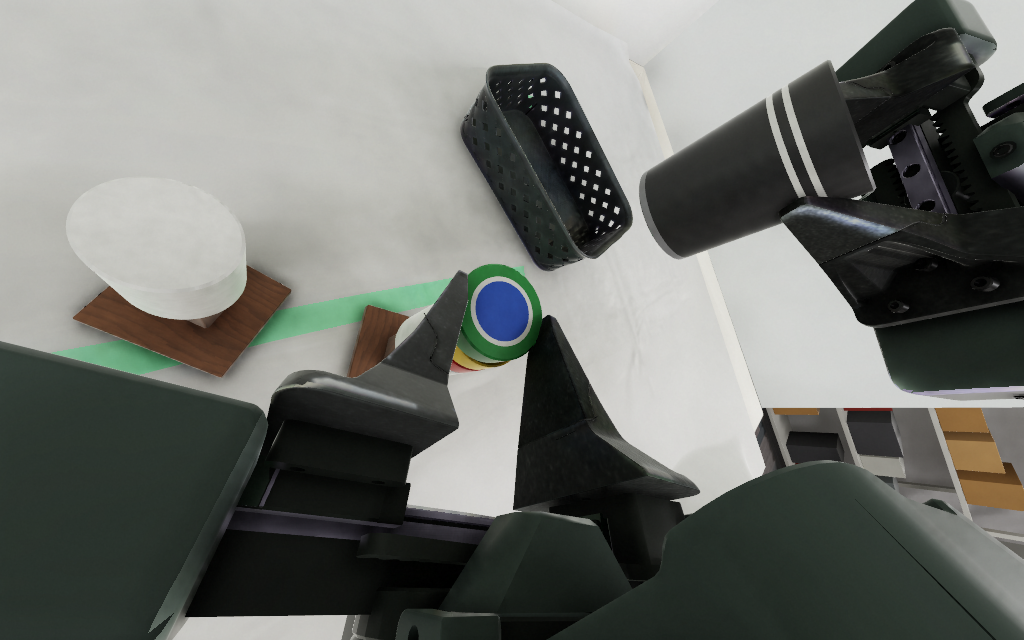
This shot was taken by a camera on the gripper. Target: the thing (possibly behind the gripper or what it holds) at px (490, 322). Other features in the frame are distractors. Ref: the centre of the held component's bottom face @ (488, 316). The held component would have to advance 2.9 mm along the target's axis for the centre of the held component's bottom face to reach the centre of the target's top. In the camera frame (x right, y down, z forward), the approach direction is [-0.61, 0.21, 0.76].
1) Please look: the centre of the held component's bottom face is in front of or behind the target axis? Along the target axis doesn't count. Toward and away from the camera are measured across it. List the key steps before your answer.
Leading end at (488, 316), target at (490, 322)
Gap along the axis ≈ 2.9 mm
Pushed straight on, it lands at (485, 318)
Its miss has a component of 3.9 px toward the viewer
Scale that way ≈ 1.8 px/mm
Offset = 3.9 / 1.8 = 2.2 mm
Answer: in front

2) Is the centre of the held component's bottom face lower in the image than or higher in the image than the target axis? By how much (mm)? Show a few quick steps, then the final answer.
Leading end at (488, 316), target at (490, 322)
Gap along the axis ≈ 2.9 mm
Pushed straight on, it lands at (485, 318)
Its miss has a component of 5.6 px toward the top of the picture
Scale that way ≈ 2.23 px/mm
Offset = 5.6 / 2.23 = 2.5 mm
Answer: higher, 2.5 mm

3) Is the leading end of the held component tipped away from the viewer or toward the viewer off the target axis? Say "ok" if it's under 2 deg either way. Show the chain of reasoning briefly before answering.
If it were straight, the held component would be seen about 37° from end-on
It's seen about 30° from end-on
Its back end leans 37 - 30 = 7° toward the viewer, so its leading end points away from the viewer
Answer: away

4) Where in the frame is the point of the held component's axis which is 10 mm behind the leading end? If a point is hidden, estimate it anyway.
(499, 312)

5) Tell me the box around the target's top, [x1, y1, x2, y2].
[450, 279, 524, 367]

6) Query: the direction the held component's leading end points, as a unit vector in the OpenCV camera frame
[-0.52, 0.18, 0.84]
